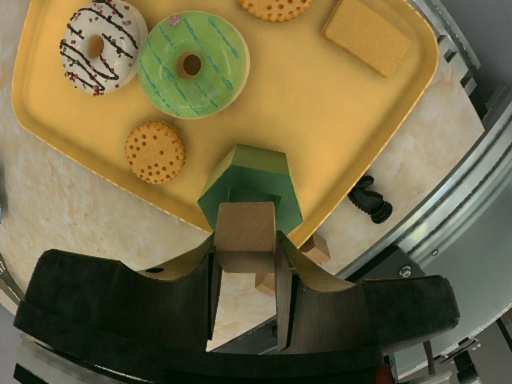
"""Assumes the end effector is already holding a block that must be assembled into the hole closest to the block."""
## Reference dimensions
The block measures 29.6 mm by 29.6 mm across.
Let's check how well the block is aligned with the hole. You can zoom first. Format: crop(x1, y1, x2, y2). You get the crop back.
crop(160, 160, 320, 320)
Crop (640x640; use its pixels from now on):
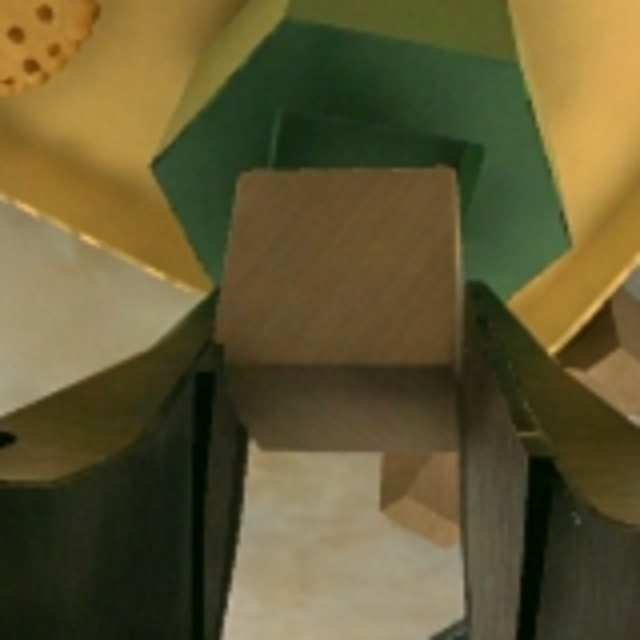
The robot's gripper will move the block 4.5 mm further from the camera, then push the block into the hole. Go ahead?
No. Swing the block's tail end 21° nearer to the camera, pivoting on its leading end. Turn it 16° clockwise, as seen from its tail end. Then make that move, and guide it straight in.
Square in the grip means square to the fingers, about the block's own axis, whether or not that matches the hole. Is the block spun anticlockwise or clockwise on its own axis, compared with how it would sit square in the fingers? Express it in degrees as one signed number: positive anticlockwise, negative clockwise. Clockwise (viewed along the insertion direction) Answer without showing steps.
8
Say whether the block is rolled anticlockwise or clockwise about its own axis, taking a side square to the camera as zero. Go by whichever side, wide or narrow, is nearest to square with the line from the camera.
anticlockwise
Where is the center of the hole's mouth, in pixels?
(363, 211)
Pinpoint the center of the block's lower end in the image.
(358, 227)
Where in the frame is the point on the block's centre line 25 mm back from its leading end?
(346, 384)
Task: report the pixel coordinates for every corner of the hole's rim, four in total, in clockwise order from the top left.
(277, 104), (487, 145), (439, 305), (250, 270)
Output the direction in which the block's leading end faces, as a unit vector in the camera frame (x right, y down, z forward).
[0.05, -0.77, 0.64]
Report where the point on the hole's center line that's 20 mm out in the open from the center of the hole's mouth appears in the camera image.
(355, 292)
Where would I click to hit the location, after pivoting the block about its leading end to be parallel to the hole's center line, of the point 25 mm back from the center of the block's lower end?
(346, 343)
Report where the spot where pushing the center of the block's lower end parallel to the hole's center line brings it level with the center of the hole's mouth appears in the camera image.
(362, 187)
